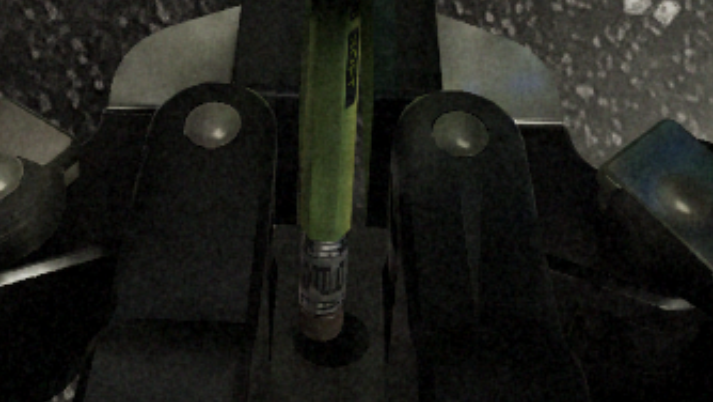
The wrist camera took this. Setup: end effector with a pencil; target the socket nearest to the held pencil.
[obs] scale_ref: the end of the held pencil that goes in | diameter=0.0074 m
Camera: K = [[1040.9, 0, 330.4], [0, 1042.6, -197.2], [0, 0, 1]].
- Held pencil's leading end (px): (320, 325)
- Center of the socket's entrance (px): (330, 337)
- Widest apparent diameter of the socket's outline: 78 px
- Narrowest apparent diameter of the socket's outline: 58 px
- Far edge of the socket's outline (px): (332, 308)
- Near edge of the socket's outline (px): (329, 367)
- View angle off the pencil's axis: 44 degrees
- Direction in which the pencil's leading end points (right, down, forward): [-0.04, 0.94, 0.34]
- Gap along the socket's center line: 2 mm
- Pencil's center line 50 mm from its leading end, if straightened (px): (337, 31)
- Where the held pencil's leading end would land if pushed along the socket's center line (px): (320, 335)

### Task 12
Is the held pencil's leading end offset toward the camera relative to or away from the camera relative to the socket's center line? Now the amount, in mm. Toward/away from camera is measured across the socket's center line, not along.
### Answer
0 mm

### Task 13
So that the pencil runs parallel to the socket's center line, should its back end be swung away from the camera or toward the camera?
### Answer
Away

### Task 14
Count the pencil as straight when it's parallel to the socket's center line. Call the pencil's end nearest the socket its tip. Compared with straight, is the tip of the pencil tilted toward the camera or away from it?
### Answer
The tip is tilted 5° away from the camera.

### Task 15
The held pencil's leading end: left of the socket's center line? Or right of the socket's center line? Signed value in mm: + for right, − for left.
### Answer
-2

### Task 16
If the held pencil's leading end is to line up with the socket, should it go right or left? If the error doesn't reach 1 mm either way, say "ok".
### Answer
Right
